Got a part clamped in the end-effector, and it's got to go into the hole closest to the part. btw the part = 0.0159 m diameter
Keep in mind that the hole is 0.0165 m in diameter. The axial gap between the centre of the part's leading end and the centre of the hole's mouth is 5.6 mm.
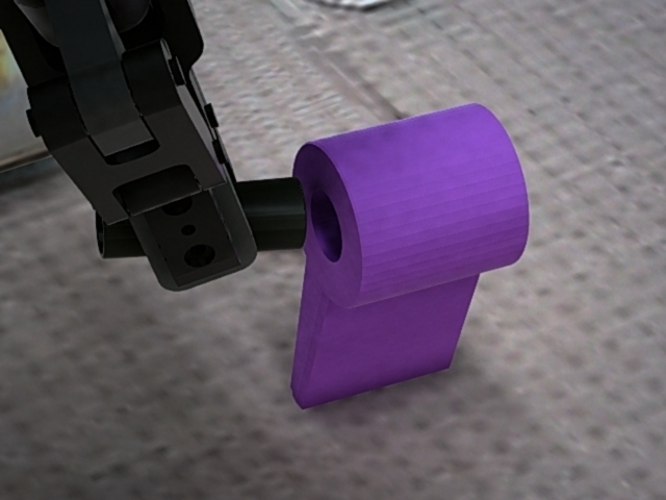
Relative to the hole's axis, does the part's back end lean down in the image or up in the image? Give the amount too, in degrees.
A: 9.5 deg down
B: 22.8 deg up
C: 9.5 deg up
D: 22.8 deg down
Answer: C
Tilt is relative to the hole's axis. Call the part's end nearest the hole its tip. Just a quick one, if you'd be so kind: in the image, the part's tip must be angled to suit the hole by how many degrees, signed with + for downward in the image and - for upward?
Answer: -9.5°
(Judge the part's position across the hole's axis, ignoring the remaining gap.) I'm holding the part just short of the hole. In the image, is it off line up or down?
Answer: up
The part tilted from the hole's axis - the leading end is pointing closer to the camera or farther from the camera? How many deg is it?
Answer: Closer, 7.1 deg
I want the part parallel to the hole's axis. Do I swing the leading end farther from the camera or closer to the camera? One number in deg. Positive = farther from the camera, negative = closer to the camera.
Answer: +7.1
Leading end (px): [298, 213]
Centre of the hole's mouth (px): [326, 225]
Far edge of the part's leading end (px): [291, 215]
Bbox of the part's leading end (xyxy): [290, 176, 307, 249]
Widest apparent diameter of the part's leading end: 73 px
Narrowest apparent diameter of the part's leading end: 16 px
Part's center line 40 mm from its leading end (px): [117, 226]
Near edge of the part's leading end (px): [306, 210]
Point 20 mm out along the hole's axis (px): [242, 247]
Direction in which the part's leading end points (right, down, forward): [0.97, -0.08, 0.23]
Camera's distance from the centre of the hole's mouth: 48.4 cm
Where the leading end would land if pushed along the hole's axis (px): [322, 207]
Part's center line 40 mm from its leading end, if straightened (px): [126, 256]
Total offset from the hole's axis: 4.2 mm
